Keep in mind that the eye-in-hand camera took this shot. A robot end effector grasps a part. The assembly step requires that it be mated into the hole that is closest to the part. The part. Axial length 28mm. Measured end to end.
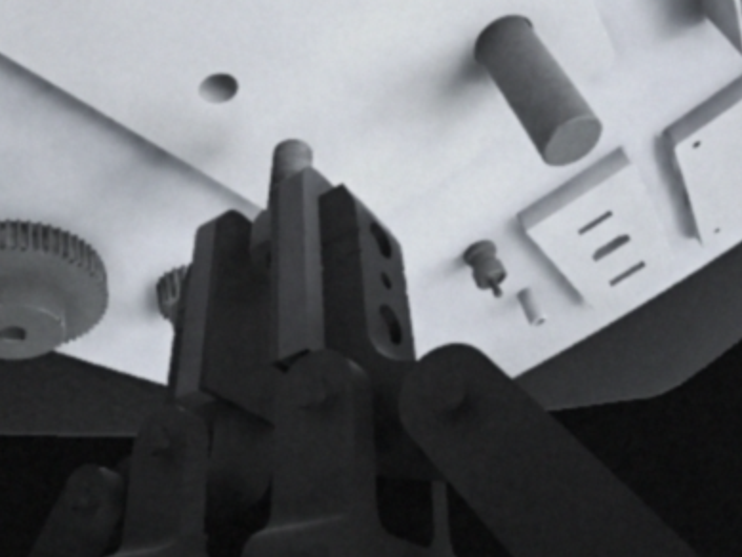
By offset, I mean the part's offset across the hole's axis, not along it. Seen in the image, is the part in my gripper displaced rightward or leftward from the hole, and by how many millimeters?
Rightward, 11.3 mm
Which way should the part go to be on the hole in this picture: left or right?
left
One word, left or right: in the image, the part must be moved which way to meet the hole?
left
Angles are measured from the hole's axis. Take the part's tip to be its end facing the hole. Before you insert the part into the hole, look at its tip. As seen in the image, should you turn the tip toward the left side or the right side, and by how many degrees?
The left side, 16.4 degrees
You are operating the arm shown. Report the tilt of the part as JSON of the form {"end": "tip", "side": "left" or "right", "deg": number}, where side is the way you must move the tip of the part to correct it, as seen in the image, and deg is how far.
{"end": "tip", "side": "left", "deg": 16.4}
